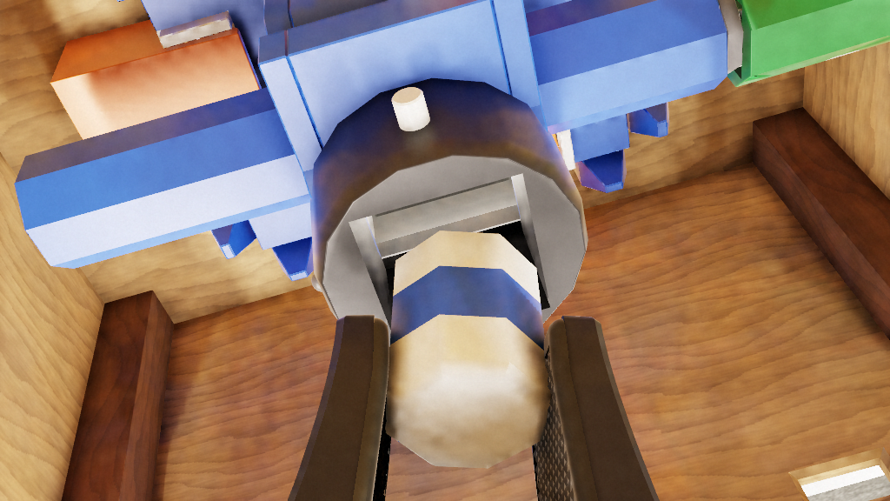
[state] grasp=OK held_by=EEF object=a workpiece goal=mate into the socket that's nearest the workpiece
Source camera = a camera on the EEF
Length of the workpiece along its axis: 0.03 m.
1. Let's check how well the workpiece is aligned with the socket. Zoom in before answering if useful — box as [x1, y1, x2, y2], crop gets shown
[280, 21, 760, 501]
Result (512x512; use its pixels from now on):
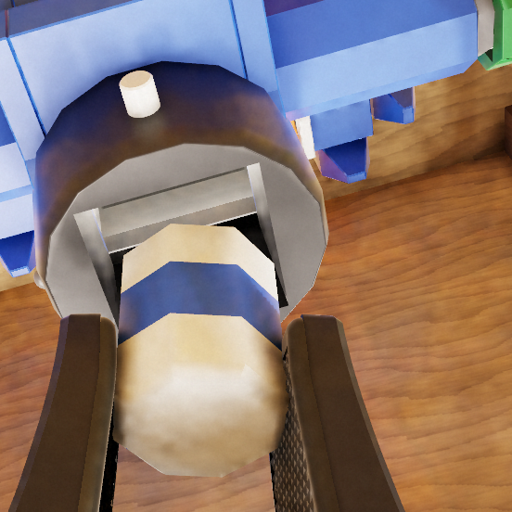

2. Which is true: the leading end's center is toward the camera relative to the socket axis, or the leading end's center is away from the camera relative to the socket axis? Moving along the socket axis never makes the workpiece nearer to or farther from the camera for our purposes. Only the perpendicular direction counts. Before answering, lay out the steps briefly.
Leading end at [196, 273], socket at [188, 262]
Gap along the axis ≈ 4.6 mm
Pushed straight in, it lands at [191, 254]
Its miss has a component of 7.7 px toward the camera
Scale that way ≈ 4.85 px/mm
Offset = 7.7 / 4.85 = 1.6 mm
Answer: toward

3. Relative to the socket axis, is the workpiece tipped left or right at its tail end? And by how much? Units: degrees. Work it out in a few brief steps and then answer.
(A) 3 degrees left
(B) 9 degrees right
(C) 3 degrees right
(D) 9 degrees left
Leading end at [196, 273]
30 mm back along its center line: [199, 433]
If it were straight, that would be at [236, 428]
The difference has a component of 36.1 px left
At about 7.94 px/mm, that's 36.1 / 7.94 = 4.5 mm
Its tail end leans asin(4.5 / 30) = 9° that way, so its leading end points right
Answer: D

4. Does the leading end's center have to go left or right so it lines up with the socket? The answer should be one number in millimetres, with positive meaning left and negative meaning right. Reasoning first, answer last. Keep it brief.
Leading end at [196, 273], socket at [188, 262]
Gap along the axis ≈ 4.6 mm
Pushed straight in, it lands at [191, 254]
Its miss has a component of 5.0 px right
Scale that way ≈ 6.45 px/mm
Offset = 5.0 / 6.45 = 0.8 mm
Answer: 0.8
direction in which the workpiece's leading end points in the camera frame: [0.00, -0.64, 0.76]
